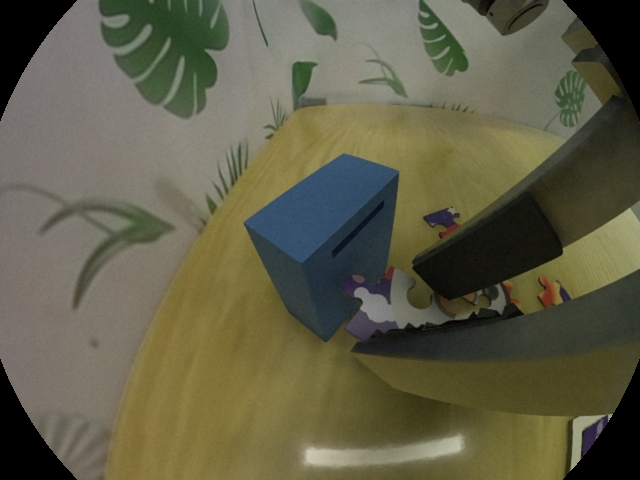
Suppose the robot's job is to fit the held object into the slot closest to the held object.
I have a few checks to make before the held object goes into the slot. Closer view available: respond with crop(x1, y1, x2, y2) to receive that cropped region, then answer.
crop(250, 160, 490, 400)
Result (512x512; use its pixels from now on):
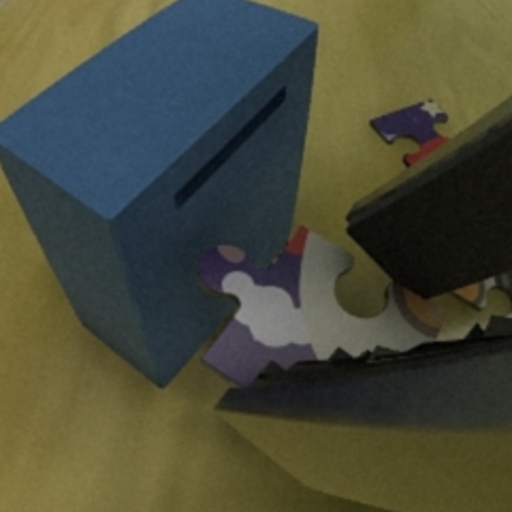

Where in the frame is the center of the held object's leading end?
(202, 257)

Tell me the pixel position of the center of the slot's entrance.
(237, 141)

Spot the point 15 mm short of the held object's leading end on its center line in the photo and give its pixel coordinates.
(278, 304)

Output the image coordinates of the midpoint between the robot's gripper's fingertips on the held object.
(342, 336)

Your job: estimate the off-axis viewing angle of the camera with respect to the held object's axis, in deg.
74

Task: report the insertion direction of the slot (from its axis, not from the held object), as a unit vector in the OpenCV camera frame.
[-0.74, -0.43, 0.52]

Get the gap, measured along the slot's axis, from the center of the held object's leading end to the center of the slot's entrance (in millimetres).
3.2

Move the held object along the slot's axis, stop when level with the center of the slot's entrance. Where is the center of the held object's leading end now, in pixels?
(187, 248)

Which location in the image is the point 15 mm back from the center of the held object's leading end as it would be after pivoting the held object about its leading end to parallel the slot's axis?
(277, 304)

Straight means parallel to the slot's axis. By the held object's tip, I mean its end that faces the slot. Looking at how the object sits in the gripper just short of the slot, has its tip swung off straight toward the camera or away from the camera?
Its tip has swung 5° toward the camera.

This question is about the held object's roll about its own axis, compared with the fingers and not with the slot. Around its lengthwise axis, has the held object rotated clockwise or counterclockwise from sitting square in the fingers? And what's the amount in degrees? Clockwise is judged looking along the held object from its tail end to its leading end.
0°

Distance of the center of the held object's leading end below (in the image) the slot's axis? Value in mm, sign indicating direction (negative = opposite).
19.4

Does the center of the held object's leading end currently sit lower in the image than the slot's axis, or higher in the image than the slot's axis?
lower
